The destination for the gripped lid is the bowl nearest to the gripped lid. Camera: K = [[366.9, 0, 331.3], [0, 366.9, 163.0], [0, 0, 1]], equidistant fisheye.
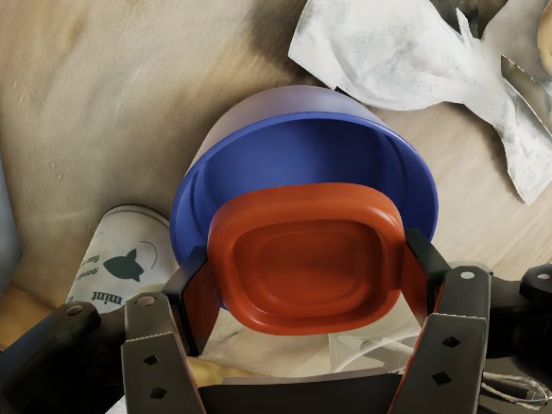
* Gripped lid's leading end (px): [308, 263]
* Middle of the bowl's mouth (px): [309, 243]
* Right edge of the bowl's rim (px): [434, 215]
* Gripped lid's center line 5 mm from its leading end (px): [309, 273]
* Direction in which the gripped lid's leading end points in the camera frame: [-0.08, -0.49, 0.87]
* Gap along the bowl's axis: 11 mm
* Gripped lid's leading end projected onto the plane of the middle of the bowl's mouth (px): [304, 242]
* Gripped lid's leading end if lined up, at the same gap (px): [314, 264]
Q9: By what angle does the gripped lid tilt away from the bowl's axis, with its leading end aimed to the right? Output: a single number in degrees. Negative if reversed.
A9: 6.0
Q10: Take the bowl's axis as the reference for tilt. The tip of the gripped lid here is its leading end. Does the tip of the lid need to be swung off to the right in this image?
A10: No.
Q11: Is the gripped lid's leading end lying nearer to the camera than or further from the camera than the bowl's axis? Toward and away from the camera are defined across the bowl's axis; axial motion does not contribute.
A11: Nearer
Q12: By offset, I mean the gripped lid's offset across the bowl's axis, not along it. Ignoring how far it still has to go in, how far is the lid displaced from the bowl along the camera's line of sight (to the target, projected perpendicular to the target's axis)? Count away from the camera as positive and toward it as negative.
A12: -1 mm
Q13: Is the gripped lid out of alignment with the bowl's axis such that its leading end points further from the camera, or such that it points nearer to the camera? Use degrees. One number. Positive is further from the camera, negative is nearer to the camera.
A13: 1.3
